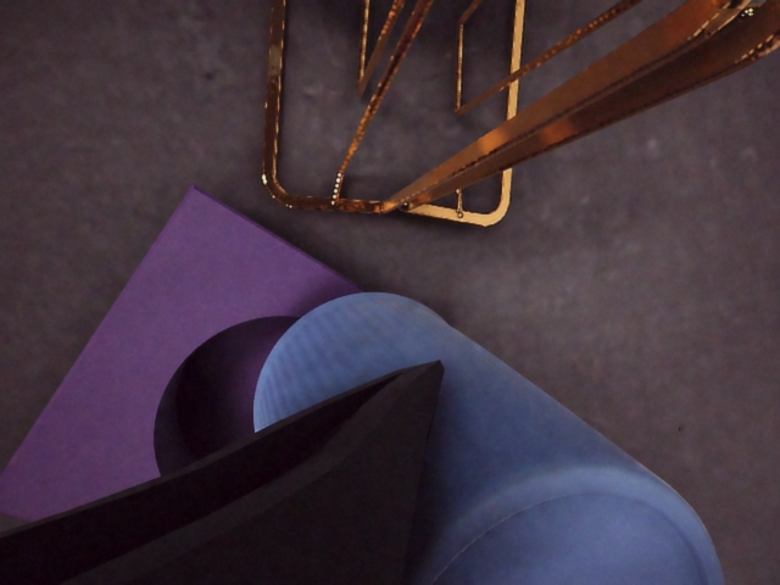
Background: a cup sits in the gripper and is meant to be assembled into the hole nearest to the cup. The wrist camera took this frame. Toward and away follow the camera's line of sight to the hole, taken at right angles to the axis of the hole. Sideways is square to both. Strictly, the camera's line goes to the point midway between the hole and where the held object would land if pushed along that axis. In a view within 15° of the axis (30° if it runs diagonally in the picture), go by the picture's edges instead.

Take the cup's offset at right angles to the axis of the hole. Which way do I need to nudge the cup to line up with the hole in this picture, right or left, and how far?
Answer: Left, 34.2 mm

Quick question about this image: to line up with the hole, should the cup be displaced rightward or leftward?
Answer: It should be displaced leftward.

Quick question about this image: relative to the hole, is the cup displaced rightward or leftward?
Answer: It's displaced rightward.

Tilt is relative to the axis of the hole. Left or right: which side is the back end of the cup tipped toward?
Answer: Left

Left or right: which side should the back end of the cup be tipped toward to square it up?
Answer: Right

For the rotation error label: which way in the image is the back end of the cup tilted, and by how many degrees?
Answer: Left, 2.0°
